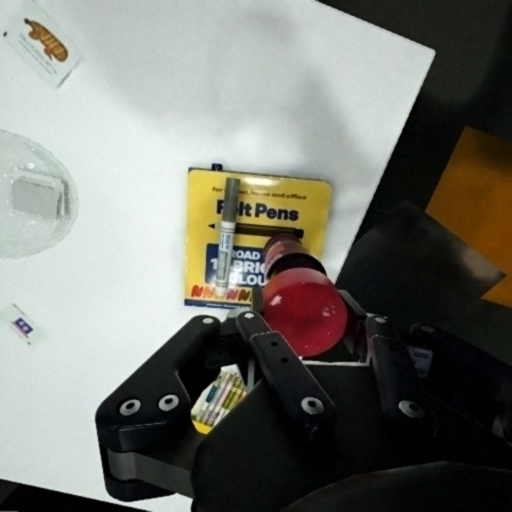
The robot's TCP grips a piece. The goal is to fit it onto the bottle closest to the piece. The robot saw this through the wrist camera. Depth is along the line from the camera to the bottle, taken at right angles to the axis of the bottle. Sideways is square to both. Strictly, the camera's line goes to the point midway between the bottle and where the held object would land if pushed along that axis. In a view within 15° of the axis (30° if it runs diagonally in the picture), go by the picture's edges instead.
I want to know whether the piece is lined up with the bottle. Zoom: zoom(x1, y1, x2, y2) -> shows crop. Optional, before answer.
zoom(230, 220, 370, 360)
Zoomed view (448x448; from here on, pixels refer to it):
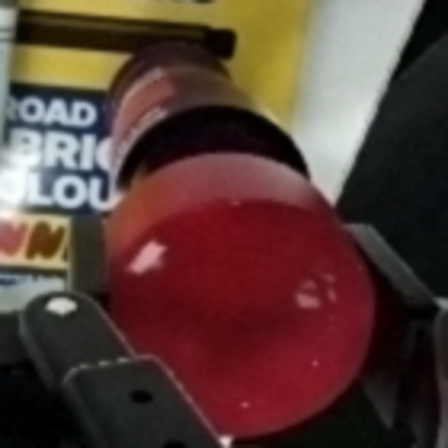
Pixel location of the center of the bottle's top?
(220, 218)
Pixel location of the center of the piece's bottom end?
(219, 267)
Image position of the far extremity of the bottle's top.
(251, 293)
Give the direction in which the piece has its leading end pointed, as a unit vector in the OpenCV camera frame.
[0.01, -0.34, 0.94]
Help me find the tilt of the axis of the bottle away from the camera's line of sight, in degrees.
24
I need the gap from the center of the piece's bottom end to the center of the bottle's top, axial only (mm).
32.8
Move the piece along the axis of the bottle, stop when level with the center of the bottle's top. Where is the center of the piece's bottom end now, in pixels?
(196, 206)
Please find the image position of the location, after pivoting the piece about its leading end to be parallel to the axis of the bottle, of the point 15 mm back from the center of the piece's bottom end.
(233, 304)
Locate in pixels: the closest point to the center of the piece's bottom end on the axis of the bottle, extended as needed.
(248, 282)
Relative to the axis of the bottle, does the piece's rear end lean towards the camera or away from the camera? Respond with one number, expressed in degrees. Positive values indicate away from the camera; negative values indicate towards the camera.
4
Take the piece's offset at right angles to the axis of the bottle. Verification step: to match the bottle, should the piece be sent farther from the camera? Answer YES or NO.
YES
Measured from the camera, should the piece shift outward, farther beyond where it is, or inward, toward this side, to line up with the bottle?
Outward
